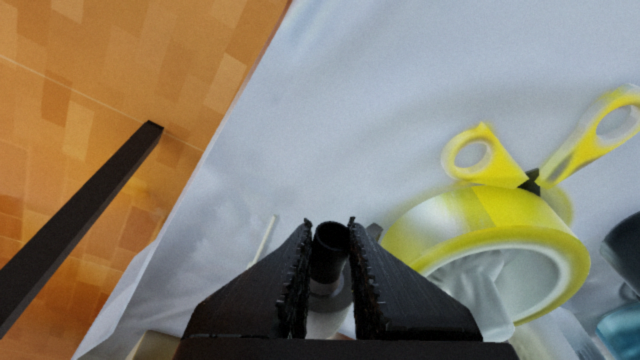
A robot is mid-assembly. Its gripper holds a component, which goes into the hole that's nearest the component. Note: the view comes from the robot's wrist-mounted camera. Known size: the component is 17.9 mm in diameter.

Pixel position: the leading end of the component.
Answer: (322, 269)
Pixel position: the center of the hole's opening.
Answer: (320, 276)
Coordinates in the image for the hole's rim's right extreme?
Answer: (339, 283)
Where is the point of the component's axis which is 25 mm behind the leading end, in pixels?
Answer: (334, 235)
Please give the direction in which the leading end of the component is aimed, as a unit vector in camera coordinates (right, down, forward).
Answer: [-0.21, 0.79, 0.57]
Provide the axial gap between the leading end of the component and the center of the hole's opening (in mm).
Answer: 3.4 mm
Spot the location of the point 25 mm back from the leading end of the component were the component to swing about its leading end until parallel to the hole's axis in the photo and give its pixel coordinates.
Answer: (333, 236)
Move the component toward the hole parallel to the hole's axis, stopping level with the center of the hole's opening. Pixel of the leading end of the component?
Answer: (321, 273)
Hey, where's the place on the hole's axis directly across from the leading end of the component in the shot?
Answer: (322, 272)
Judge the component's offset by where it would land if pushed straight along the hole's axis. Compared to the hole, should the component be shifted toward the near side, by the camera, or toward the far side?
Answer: Toward the near side, 1.7 mm.
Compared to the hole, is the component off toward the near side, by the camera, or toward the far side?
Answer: Toward the far side, 1.7 mm.
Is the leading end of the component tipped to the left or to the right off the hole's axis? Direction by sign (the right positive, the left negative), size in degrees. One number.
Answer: -1
